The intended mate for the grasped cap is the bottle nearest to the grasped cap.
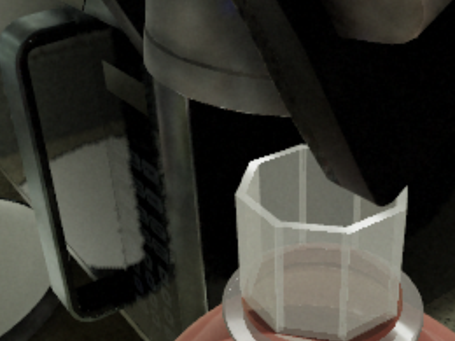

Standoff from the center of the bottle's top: 21.2 mm
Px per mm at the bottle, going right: 6.8
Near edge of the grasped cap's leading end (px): (263, 118)
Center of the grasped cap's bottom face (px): (268, 67)
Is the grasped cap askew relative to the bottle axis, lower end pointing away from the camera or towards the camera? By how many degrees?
1 deg towards
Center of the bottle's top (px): (322, 183)
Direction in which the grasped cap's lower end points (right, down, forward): [-0.07, 0.87, 0.48]
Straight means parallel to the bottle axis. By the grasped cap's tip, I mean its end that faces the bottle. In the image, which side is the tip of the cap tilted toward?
Left
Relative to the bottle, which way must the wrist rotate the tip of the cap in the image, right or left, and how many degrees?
Right, 7 degrees
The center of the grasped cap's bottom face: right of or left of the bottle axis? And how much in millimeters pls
7.3 mm left
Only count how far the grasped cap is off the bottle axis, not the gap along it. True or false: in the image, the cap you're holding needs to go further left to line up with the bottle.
False
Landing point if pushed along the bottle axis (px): (272, 210)
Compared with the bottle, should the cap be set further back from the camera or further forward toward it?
Further back
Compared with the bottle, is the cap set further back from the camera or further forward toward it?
Further forward
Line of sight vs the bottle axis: 60 deg
